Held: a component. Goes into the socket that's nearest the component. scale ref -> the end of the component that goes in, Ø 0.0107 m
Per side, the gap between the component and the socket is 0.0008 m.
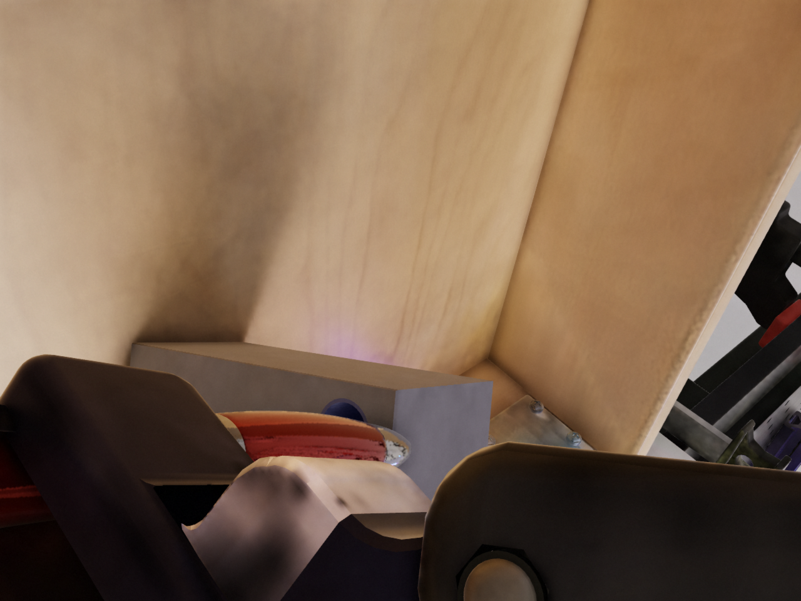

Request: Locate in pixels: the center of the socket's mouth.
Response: (342, 431)

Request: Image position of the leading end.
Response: (403, 448)

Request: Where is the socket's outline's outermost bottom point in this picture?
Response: (347, 461)

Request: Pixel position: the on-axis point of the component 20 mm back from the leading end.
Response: (347, 452)

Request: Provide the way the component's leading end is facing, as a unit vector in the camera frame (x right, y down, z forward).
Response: [0.49, 0.14, 0.86]

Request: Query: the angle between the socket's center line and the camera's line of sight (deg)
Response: 40.4

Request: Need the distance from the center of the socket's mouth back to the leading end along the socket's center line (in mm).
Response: 2.0

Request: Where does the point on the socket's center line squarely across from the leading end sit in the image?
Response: (336, 432)

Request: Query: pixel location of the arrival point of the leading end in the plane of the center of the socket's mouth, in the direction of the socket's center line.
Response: (409, 447)

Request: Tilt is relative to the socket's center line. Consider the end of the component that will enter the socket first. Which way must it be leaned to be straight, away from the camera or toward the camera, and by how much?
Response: Toward the camera, 7.3°

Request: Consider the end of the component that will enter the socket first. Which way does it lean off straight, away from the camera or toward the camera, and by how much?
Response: Away from the camera, 7.3°

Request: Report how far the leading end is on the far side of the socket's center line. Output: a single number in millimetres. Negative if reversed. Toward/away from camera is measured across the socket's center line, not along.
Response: -16.2

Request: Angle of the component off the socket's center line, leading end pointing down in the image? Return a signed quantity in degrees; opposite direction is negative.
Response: 4.0

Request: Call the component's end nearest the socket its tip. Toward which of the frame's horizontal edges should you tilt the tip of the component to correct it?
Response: Toward the top edge
